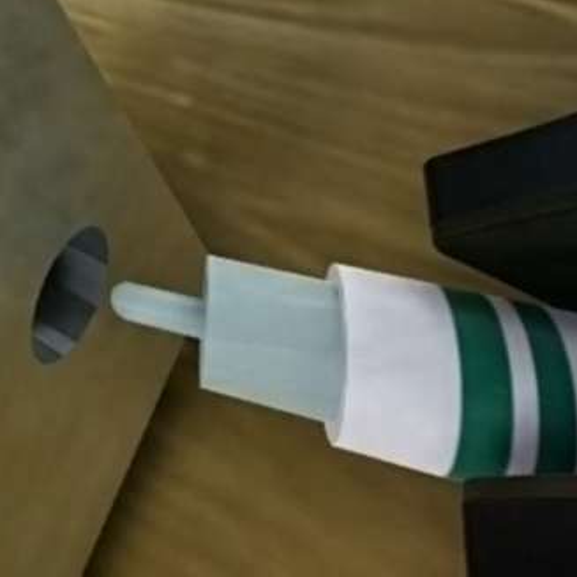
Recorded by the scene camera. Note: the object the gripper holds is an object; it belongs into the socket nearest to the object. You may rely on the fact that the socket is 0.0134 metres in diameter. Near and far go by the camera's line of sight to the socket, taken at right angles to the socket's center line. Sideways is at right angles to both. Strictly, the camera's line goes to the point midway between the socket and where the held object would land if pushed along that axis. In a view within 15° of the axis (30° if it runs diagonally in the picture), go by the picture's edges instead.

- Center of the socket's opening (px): (71, 294)
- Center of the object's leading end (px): (110, 296)
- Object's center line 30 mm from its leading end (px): (514, 396)
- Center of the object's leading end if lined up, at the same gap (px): (99, 310)
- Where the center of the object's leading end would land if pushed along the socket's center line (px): (83, 281)
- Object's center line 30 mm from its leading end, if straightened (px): (521, 524)

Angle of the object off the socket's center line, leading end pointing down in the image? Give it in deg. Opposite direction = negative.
+16

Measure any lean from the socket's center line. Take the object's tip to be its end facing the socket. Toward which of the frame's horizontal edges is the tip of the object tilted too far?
Toward the bottom edge

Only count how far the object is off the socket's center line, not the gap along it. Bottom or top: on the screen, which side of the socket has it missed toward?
top

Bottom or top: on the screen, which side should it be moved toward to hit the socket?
bottom

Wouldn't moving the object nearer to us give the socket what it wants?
Yes

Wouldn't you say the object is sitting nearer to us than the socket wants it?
No

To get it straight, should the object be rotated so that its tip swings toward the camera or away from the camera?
Away from the camera

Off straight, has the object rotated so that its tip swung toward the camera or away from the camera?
Toward the camera
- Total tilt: 23°
